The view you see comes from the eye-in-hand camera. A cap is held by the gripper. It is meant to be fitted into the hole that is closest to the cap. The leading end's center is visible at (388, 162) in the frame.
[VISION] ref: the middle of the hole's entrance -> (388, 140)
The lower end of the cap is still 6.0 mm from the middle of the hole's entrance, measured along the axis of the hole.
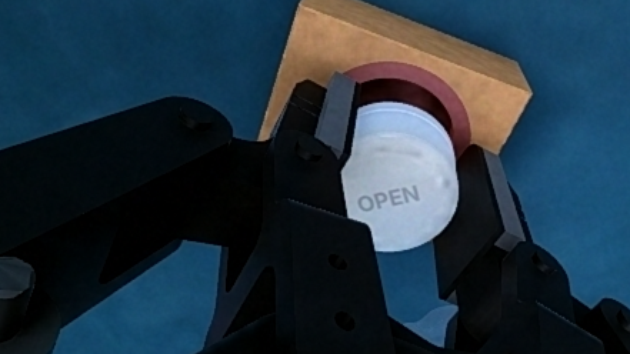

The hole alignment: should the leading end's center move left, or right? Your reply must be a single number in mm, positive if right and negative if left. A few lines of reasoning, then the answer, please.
Leading end at (388, 162), hole at (388, 140)
Gap along the axis ≈ 6.0 mm
Pushed straight in, it lands at (388, 150)
Its miss has a component of 1.3 px right
Scale that way ≈ 3.83 px/mm
Offset = 1.3 / 3.83 = 0.3 mm
=> -0.3
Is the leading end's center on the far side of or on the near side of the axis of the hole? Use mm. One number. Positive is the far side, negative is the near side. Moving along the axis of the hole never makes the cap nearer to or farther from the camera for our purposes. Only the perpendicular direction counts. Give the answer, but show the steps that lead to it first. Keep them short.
Leading end at (388, 162), hole at (388, 140)
Gap along the axis ≈ 6.0 mm
Pushed straight in, it lands at (388, 150)
Its miss has a component of 10.4 px to the far side
Scale that way ≈ 3.37 px/mm
Offset = 10.4 / 3.37 = 3.1 mm
=> 3.1
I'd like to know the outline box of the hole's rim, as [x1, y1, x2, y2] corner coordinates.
[322, 78, 453, 195]
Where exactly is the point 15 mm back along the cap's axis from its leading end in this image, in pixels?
(388, 194)
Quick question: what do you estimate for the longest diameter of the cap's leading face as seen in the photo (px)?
131 px
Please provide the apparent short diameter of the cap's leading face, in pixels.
113 px
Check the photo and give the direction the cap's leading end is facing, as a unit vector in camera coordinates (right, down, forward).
[0.02, -0.52, 0.86]
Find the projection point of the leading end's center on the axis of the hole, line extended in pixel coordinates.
(387, 151)
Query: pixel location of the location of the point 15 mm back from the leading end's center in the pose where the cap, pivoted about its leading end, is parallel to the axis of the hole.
(387, 194)
